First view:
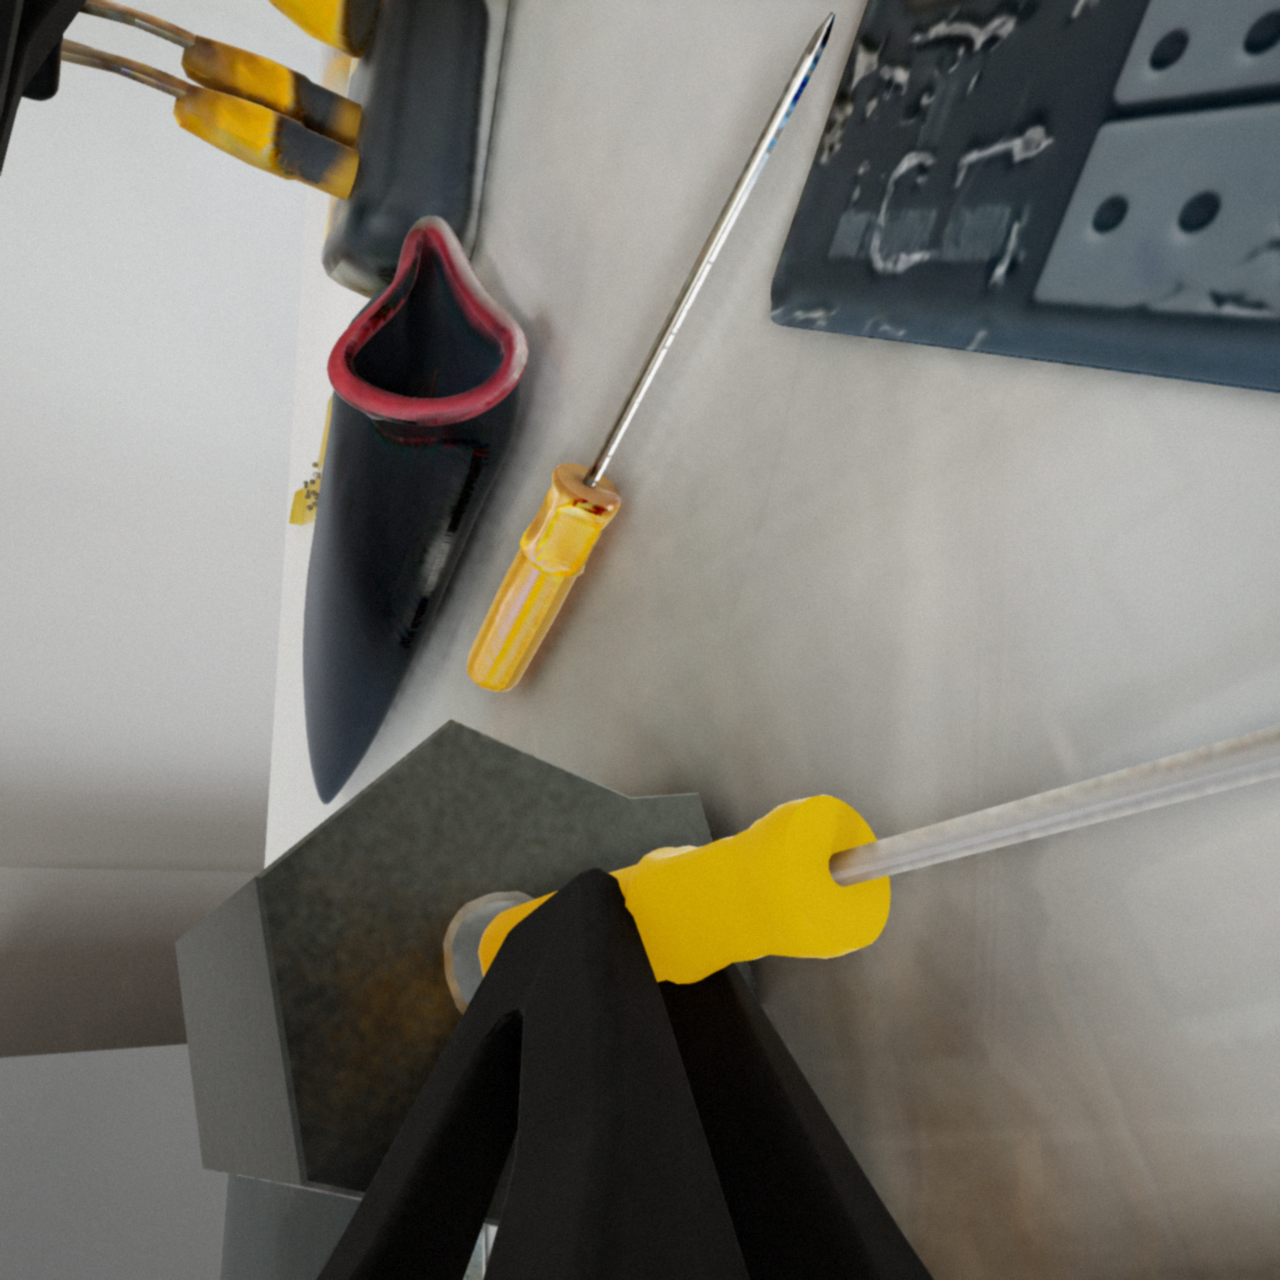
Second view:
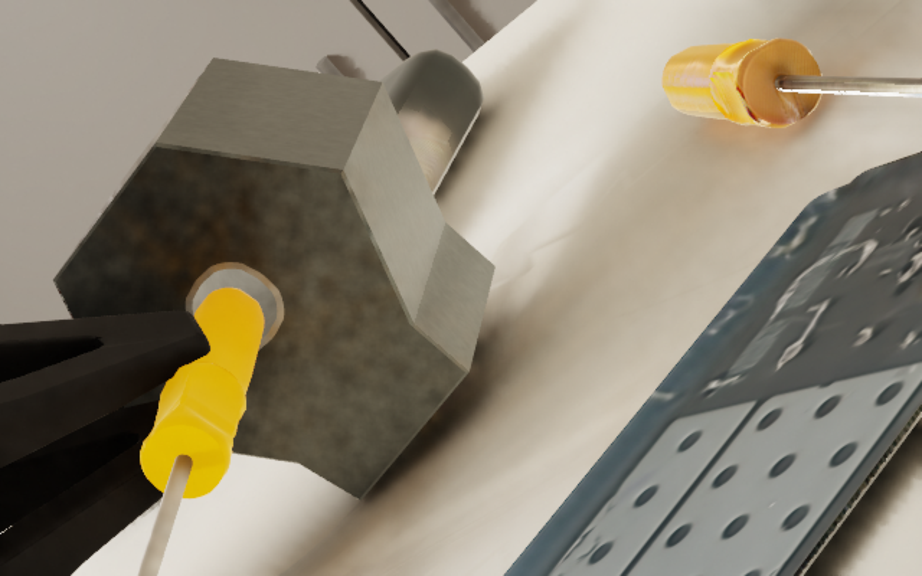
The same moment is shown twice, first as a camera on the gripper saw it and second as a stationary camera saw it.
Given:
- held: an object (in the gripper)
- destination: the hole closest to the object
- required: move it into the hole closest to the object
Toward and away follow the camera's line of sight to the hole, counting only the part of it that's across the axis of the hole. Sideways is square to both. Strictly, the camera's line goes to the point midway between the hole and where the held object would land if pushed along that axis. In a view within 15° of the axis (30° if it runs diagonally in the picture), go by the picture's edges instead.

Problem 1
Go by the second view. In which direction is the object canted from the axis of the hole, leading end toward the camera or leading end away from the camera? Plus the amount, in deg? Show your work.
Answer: Leading end at [231, 314]
50 mm back along its center line: [185, 458]
If it were straight, that would be at [168, 442]
The difference has a component of 7.0 px away from the camera
At about 6.12 px/mm, that's 7.0 / 6.12 = 1.1 mm
Its rear end leans asin(1.1 / 50) = 1° that way, so its leading end points toward the camera
Final answer: toward, 1°

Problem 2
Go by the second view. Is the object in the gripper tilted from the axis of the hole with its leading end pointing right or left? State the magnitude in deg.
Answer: left, 4°
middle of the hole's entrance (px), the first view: [505, 958]
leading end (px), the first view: [513, 958]
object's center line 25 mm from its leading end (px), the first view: [641, 923]
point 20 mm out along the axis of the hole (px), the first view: [591, 933]
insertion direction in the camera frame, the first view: [-0.55, 0.39, 0.74]
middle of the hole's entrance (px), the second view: [234, 308]
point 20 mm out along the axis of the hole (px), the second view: [211, 356]
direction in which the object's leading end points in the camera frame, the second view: [0.05, -0.41, 0.91]
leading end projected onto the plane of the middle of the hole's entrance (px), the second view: [233, 309]
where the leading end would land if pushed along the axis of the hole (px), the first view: [506, 960]

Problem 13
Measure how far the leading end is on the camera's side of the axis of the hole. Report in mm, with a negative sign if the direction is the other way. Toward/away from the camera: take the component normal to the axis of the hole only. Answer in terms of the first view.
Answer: 0.0

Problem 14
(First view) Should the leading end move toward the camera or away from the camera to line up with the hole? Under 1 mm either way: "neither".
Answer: neither
